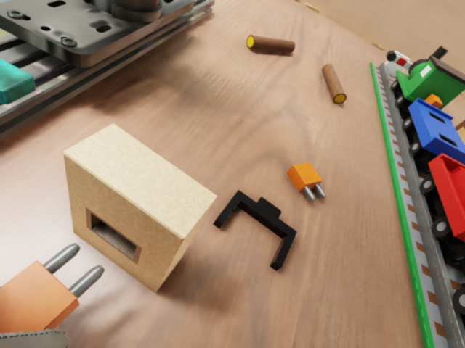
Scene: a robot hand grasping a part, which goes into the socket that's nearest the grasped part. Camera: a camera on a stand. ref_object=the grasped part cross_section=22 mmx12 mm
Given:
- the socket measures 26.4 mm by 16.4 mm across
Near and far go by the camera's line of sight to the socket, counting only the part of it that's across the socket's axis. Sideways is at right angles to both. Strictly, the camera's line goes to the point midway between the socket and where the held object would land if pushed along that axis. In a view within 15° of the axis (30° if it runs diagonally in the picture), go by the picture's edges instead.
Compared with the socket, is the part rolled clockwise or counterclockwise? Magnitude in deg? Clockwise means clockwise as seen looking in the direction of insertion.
clockwise, 1°
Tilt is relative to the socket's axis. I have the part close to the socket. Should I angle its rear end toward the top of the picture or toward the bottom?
Bottom
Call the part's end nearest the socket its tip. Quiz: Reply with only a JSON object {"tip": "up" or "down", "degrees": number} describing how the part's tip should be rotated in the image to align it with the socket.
{"tip": "up", "degrees": 3}
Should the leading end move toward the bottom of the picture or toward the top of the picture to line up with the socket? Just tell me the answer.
down
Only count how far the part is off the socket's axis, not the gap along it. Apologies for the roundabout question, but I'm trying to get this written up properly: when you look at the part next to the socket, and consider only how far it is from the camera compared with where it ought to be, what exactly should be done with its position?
Move it farther from the camera
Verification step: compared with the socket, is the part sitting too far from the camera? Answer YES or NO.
NO
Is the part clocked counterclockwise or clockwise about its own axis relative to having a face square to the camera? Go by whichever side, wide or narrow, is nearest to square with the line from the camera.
counterclockwise
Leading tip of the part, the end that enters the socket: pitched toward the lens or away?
Toward the lens
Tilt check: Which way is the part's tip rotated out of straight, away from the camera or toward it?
The tip is rotated 5° toward the camera.
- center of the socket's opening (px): (112, 237)
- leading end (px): (89, 256)
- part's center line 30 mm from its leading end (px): (16, 318)
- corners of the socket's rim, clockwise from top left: (90, 212), (136, 246), (132, 259), (91, 229)
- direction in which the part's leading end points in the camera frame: [0.53, -0.55, 0.65]
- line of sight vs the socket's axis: 70°
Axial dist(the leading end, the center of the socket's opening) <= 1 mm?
no
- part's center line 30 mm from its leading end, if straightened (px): (20, 321)
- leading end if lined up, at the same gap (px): (88, 260)
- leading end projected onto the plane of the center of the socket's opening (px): (114, 233)
